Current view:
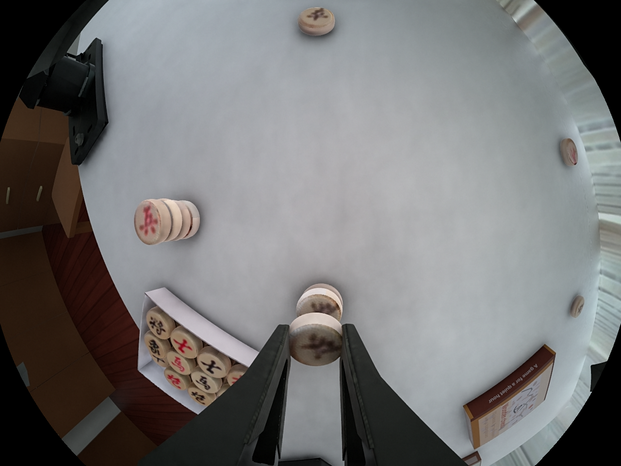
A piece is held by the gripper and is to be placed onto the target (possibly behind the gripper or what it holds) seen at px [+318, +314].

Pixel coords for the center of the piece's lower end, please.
(315,334)
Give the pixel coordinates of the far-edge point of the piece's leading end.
(312,353)
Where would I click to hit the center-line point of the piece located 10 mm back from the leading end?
(315,347)
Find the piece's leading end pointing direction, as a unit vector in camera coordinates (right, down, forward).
[0.05, -0.20, 0.98]
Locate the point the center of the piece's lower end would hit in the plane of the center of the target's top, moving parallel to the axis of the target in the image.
(319,312)
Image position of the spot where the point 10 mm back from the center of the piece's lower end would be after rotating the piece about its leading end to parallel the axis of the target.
(314,346)
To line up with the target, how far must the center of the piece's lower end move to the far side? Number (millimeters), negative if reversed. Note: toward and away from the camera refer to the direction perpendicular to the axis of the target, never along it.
1.7
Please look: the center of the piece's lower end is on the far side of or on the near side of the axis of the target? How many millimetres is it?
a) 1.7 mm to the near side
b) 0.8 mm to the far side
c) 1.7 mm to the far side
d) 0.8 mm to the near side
a
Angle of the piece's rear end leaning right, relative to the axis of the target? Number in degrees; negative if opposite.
4
